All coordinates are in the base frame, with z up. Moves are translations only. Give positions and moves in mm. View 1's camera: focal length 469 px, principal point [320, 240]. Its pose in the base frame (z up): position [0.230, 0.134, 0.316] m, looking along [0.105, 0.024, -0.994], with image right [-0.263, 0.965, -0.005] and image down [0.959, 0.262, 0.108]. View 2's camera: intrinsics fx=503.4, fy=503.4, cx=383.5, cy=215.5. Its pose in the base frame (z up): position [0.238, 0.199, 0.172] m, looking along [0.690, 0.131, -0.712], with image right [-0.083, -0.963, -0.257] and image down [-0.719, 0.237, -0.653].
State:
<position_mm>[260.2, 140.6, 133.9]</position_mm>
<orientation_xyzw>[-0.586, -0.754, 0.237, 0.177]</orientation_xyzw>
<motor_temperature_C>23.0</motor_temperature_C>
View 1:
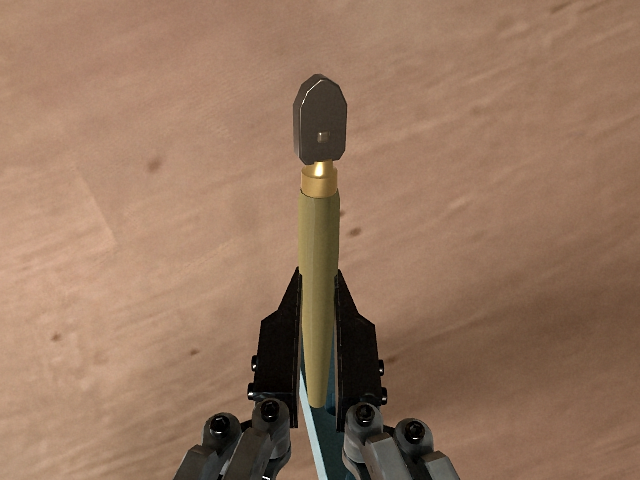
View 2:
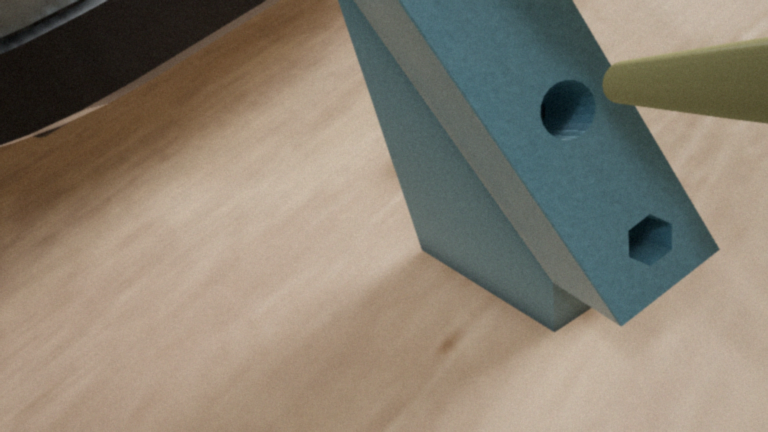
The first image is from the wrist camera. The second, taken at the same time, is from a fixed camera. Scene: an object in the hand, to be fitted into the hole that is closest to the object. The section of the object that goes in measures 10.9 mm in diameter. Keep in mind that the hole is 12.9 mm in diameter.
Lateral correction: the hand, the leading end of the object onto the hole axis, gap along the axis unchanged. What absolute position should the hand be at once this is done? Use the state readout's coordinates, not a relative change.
[256.7, 149.8, 132.4]
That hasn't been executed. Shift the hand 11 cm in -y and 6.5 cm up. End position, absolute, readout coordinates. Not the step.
[260.2, 30.6, 198.9]
